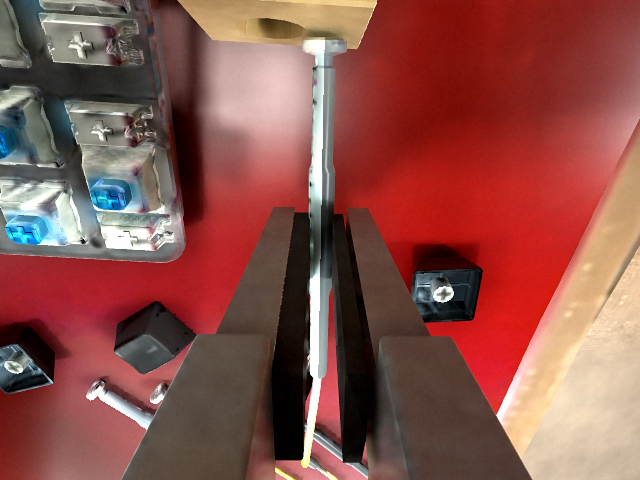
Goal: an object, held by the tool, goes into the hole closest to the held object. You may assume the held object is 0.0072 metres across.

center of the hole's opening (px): [271, 29]
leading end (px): [324, 37]
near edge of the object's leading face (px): [326, 36]
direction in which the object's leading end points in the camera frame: [0.03, -0.91, -0.40]
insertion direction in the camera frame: [0.06, -0.98, -0.20]
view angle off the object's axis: 88 deg
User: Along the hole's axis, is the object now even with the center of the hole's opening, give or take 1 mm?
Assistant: yes
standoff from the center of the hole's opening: 0.7 mm
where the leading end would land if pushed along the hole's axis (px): [324, 32]
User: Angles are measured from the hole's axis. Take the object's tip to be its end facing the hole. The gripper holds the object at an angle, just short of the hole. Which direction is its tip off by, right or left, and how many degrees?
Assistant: Left, 2 degrees
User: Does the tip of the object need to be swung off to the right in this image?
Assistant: Yes.
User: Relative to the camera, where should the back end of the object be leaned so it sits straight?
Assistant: Toward the camera
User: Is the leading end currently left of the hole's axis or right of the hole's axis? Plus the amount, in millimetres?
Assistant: 8.4 mm right
